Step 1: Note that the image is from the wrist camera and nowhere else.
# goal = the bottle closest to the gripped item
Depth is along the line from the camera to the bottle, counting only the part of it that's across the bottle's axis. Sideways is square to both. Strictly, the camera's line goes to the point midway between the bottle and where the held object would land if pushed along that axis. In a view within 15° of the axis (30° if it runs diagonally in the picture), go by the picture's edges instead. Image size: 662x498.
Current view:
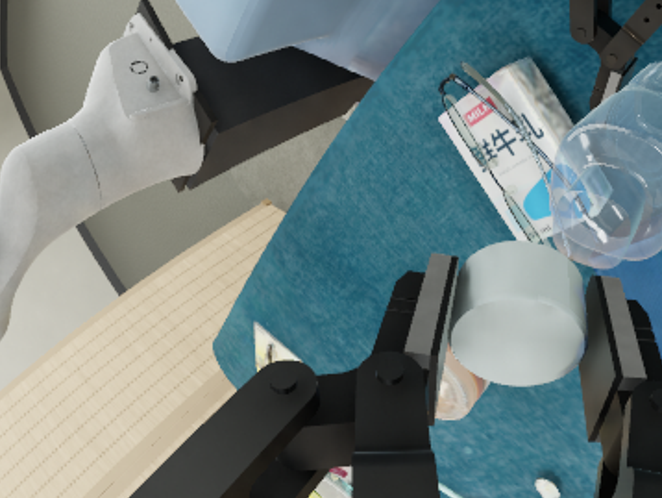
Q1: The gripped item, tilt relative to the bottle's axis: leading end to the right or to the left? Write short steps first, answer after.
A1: Leading end at [520, 292]
10 mm back along its center line: [518, 320]
If it were straight, that would be at [503, 314]
The difference has a component of 16.3 px to the right
At about 4.06 px/mm, that's 16.3 / 4.06 = 4.0 mm
Its tail end leans asin(4.0 / 10) = 24° that way, so its leading end points to the left
So: Left
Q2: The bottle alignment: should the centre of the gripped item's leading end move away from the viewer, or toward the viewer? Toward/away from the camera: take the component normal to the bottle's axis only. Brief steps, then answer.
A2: Leading end at [520, 292], bottle at [590, 231]
Gap along the axis ≈ 38.0 mm
Pushed straight on, it lands at [568, 228]
Its miss has a component of 9.9 px away from the viewer
Scale that way ≈ 2.66 px/mm
Offset = 9.9 / 2.66 = 3.7 mm
So: Toward
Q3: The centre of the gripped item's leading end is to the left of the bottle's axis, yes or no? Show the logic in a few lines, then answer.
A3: Leading end at [520, 292], bottle at [590, 231]
Gap along the axis ≈ 38.0 mm
Pushed straight on, it lands at [568, 228]
Its miss has a component of 19.6 px to the left
Scale that way ≈ 3.16 px/mm
Offset = 19.6 / 3.16 = 6.2 mm
So: Yes
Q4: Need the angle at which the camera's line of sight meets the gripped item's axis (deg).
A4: 45°
